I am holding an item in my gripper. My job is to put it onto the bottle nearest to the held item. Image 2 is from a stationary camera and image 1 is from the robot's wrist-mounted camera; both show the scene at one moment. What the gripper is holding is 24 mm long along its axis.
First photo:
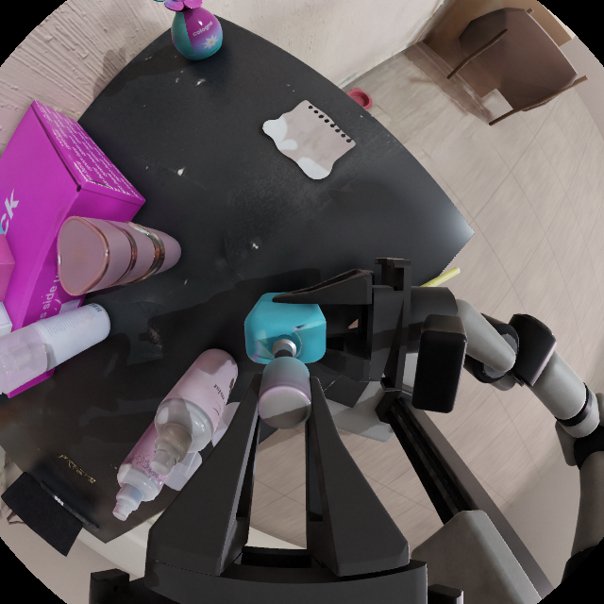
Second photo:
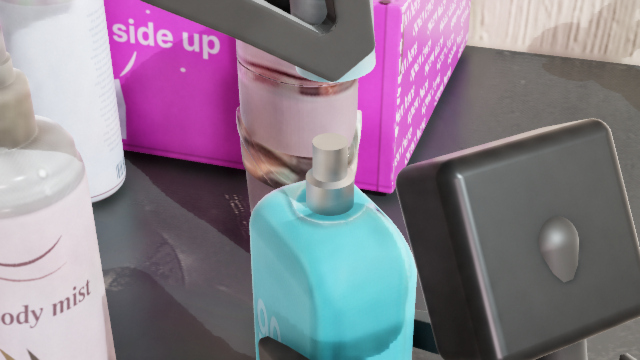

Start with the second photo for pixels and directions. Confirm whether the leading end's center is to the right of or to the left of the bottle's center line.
Right
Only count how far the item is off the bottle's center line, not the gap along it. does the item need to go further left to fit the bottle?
yes
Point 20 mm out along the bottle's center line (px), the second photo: (330, 76)
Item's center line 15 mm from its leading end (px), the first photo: (284, 396)
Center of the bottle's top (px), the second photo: (330, 141)
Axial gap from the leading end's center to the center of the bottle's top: 24 mm
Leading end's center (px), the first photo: (286, 377)
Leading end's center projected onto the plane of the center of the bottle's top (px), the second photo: (335, 143)
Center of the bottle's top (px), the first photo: (283, 358)
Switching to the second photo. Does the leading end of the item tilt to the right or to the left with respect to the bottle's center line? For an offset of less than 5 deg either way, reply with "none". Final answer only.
none
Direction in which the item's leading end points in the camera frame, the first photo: [-0.02, -0.25, 0.97]
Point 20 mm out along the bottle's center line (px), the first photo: (282, 374)
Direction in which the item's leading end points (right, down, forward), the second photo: [0.07, 0.84, 0.54]
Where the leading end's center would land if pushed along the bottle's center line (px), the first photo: (286, 356)
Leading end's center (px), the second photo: (335, 64)
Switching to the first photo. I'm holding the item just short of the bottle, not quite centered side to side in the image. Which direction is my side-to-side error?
Rightward.
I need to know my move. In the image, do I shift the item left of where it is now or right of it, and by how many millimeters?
Left of it, 2 mm
